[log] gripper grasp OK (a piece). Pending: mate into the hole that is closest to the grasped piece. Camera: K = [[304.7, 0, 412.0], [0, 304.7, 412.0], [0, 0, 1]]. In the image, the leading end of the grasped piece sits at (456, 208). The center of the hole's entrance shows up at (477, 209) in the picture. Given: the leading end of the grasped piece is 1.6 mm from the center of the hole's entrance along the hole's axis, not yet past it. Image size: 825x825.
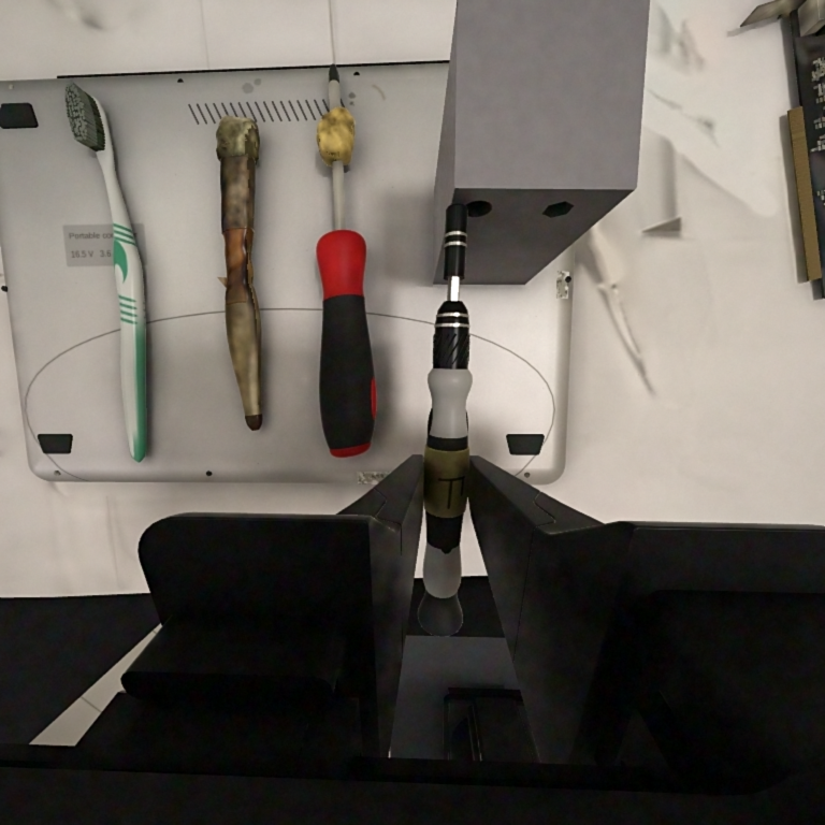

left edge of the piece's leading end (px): (445, 209)
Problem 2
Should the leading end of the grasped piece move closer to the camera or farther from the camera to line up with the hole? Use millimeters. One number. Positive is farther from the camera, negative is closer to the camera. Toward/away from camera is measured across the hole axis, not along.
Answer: 4.3
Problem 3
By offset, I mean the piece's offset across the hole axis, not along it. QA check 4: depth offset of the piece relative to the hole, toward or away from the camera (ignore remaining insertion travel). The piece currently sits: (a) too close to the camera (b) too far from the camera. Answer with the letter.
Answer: a
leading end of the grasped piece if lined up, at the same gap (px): (477, 214)
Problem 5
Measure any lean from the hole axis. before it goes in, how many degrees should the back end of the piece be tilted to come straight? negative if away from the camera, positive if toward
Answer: +4°
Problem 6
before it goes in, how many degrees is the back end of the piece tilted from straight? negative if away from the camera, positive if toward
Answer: -4°
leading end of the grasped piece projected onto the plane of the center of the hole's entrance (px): (457, 202)
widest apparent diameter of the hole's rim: 28 px
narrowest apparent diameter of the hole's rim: 15 px
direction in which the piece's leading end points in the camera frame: [0.02, -0.98, -0.17]
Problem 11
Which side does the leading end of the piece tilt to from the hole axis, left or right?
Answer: right
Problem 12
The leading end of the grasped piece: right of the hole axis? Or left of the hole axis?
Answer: left
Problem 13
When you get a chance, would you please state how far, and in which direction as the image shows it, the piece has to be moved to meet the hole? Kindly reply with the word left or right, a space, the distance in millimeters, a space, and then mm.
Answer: right 6.0 mm
